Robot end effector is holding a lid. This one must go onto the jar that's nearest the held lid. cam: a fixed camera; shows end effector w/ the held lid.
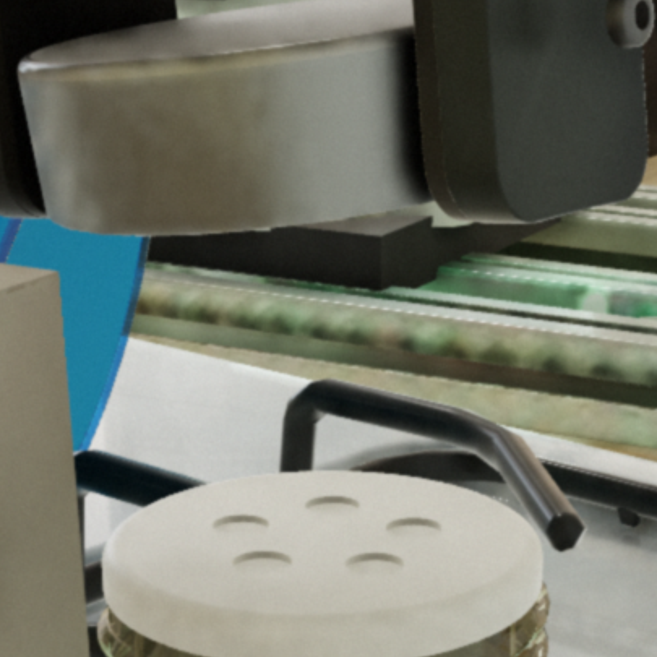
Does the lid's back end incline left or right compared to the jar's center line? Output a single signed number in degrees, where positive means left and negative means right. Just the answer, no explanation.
8
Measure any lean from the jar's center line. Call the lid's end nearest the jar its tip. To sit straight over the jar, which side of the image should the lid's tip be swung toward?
Left
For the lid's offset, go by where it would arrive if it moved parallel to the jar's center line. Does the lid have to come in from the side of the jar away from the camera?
Yes
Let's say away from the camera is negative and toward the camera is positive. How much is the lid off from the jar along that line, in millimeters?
-2.3 mm
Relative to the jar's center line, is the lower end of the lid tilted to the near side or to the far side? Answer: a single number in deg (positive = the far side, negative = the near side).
-1
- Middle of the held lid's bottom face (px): (311, 178)
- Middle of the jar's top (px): (325, 535)
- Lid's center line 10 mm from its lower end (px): (292, 59)
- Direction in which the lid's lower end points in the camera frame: [0.11, 0.93, 0.34]
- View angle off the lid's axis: 81°
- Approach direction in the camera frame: [-0.03, 0.94, 0.34]
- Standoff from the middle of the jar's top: 31.8 mm
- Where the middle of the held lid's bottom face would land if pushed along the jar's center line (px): (316, 526)
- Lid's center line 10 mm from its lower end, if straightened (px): (310, 58)
